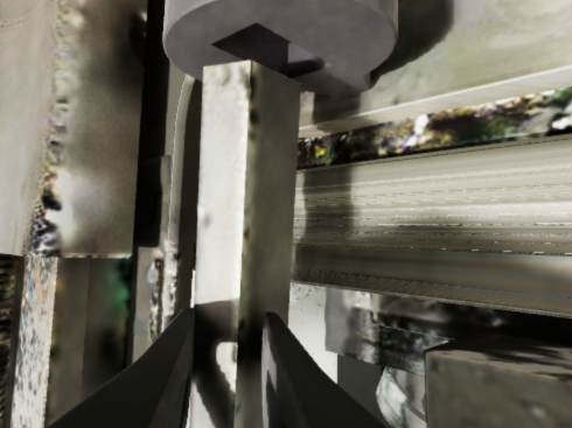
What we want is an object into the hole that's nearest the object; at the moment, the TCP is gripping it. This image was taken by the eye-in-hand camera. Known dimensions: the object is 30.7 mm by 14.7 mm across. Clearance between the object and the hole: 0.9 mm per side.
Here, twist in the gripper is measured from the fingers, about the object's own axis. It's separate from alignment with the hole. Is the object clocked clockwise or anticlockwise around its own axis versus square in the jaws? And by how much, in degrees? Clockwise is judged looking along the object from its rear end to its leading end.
33° anticlockwise
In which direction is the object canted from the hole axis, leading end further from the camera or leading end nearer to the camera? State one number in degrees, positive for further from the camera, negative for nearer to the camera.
-9
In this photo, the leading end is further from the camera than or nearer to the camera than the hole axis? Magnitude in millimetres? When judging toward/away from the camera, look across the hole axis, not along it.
2.1 mm further
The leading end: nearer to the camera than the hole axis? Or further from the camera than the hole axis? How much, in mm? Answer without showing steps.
2.1 mm further
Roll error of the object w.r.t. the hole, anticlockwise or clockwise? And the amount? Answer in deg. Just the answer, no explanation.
14° clockwise
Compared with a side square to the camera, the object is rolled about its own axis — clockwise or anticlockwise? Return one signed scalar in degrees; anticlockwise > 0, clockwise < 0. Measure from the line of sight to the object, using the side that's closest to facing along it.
30
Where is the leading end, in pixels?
(255, 75)
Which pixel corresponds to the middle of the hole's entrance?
(274, 55)
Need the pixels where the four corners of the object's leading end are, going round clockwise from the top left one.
(202, 65), (251, 58), (302, 83), (259, 87)
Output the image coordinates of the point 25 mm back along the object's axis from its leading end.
(251, 164)
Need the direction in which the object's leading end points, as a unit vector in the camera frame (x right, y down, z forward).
[0.04, -1.00, -0.07]
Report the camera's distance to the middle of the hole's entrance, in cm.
12.0 cm
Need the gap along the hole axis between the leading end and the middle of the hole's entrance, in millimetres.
4.8
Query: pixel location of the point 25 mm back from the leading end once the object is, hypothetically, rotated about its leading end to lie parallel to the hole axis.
(251, 162)
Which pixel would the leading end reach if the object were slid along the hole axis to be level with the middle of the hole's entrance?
(256, 58)
